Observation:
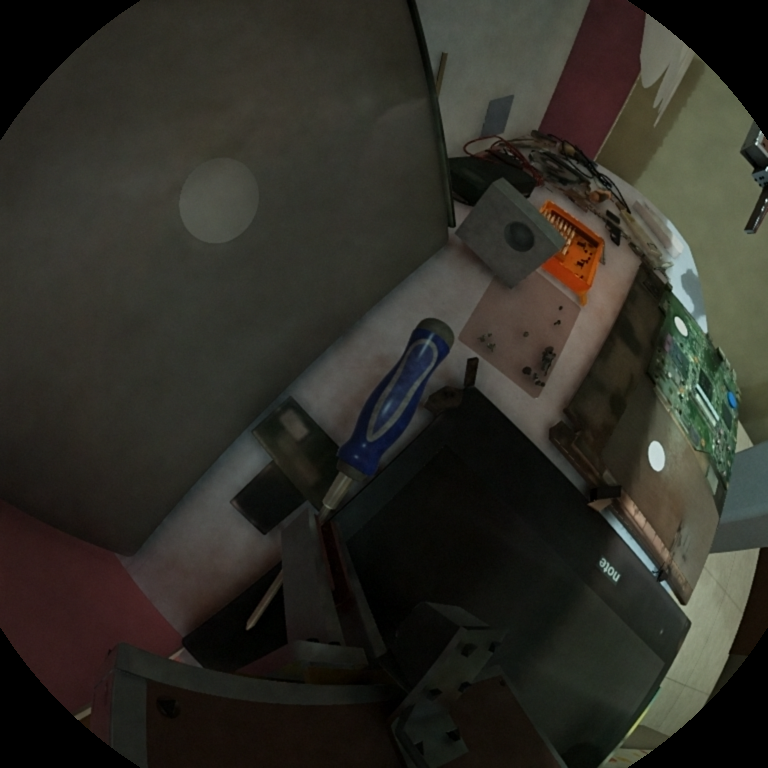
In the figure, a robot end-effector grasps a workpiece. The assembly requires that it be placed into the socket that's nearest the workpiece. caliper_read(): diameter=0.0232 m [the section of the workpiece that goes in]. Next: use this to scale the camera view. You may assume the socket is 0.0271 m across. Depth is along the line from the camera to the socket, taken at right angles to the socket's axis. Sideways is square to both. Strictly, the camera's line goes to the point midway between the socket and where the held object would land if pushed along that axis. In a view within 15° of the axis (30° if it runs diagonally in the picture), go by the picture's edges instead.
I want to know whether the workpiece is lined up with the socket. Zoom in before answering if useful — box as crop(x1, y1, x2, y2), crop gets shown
crop(330, 160, 640, 470)
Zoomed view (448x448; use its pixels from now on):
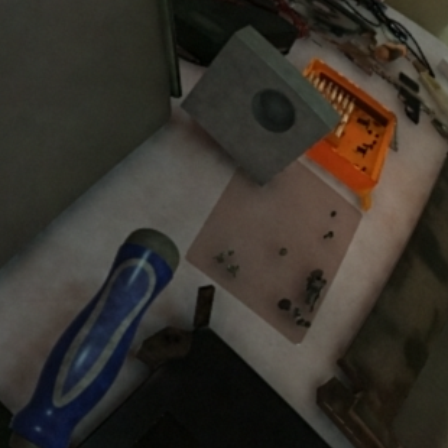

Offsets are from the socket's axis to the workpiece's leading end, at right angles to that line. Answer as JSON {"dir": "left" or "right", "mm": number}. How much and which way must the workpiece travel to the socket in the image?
{"dir": "left", "mm": 5.6}

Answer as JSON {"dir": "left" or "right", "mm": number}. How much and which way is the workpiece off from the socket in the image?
{"dir": "right", "mm": 5.6}

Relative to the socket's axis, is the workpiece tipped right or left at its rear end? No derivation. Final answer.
Right

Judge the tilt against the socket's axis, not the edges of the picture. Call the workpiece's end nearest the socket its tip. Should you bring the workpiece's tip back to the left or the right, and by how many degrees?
The right, 12°

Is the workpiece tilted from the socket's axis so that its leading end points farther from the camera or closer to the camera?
Closer

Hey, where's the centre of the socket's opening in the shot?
[272, 111]

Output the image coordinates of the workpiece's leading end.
[160, 239]

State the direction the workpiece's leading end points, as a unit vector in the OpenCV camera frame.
[0.52, -0.81, 0.26]

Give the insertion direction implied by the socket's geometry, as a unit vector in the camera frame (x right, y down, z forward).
[0.65, -0.66, 0.36]

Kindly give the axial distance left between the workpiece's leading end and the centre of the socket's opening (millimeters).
122.9 mm

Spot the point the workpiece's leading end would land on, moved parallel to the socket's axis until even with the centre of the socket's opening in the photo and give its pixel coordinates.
[280, 117]
